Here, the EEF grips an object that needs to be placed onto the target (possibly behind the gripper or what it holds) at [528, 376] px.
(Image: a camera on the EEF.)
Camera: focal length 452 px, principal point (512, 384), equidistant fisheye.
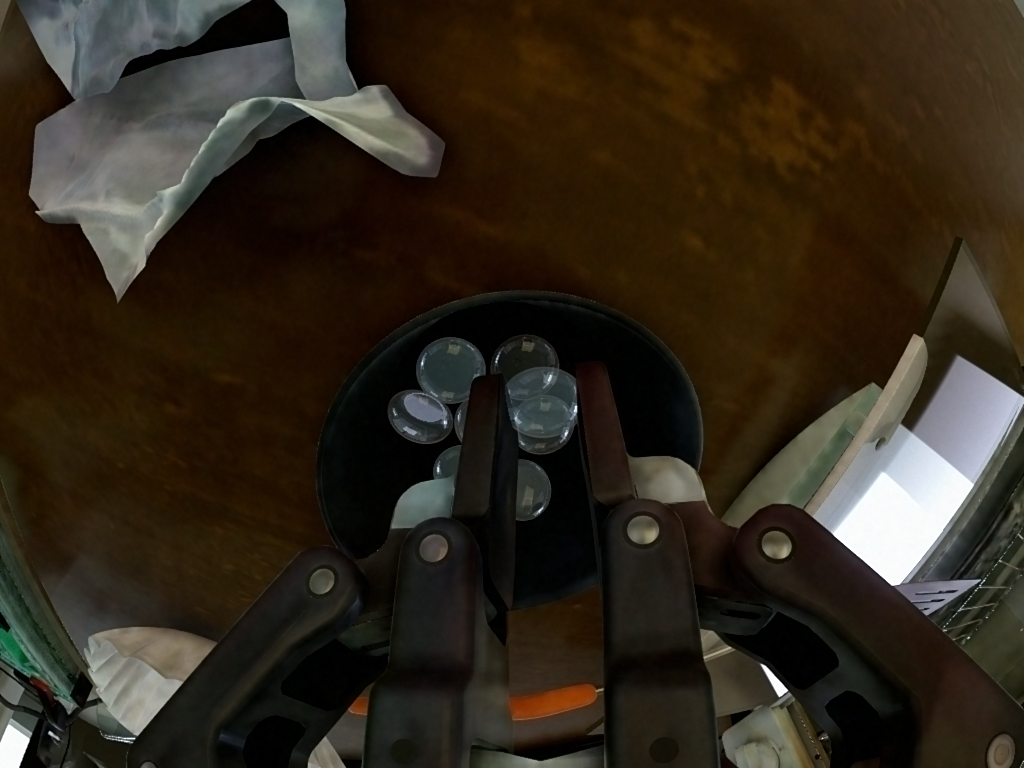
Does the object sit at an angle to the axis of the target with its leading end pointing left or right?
Right
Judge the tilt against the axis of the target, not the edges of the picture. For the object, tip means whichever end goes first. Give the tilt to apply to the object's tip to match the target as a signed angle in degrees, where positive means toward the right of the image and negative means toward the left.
-12°
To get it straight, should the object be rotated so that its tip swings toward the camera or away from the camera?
Away from the camera
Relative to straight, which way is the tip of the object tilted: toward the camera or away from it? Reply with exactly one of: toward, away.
toward
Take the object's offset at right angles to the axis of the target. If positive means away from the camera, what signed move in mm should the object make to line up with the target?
+2 mm
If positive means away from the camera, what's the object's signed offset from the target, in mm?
-2 mm
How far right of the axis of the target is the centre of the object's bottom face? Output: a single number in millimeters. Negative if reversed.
+2
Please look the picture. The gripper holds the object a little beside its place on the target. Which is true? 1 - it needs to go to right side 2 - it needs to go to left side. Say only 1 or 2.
2
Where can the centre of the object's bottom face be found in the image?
(542, 393)
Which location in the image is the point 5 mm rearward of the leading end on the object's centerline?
(543, 408)
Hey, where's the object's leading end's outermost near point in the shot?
(530, 364)
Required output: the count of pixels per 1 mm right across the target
3.8
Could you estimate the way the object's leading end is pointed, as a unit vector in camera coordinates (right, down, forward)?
[0.03, -0.65, 0.76]
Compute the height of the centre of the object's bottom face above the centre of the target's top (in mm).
16
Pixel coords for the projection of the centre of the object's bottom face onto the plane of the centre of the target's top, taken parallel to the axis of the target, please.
(532, 366)
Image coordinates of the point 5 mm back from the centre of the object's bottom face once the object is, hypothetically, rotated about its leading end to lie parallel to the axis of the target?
(546, 403)
